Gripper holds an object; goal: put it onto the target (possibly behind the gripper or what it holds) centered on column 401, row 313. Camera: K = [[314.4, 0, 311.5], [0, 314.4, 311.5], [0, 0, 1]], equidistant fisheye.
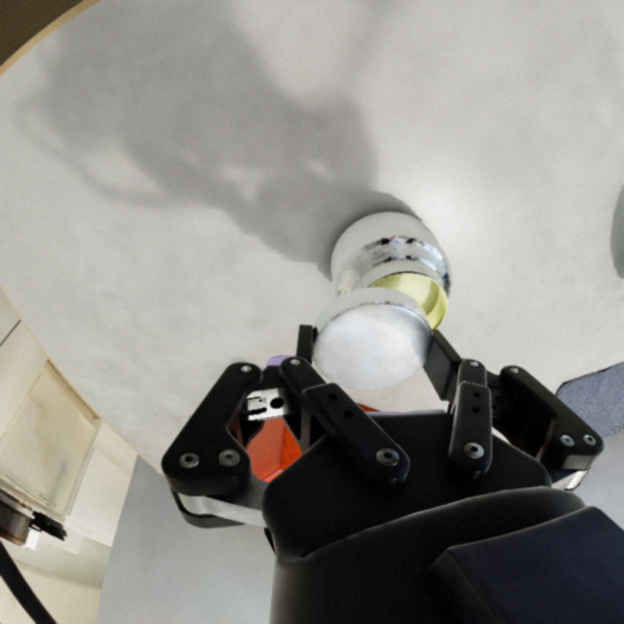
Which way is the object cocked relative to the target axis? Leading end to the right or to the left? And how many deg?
1° left
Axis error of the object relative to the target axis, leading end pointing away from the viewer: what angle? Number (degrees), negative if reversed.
1
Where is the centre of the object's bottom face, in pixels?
(370, 336)
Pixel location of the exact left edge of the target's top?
(354, 324)
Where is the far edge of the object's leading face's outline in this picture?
(380, 373)
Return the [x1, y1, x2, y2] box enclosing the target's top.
[353, 272, 447, 347]
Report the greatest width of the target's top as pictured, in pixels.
96
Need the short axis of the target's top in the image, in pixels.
73
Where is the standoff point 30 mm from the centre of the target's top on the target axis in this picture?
(412, 349)
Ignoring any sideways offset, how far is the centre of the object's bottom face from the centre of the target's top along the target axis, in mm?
18.9 mm
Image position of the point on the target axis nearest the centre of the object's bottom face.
(408, 335)
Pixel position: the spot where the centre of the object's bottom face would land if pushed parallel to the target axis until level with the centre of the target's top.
(367, 314)
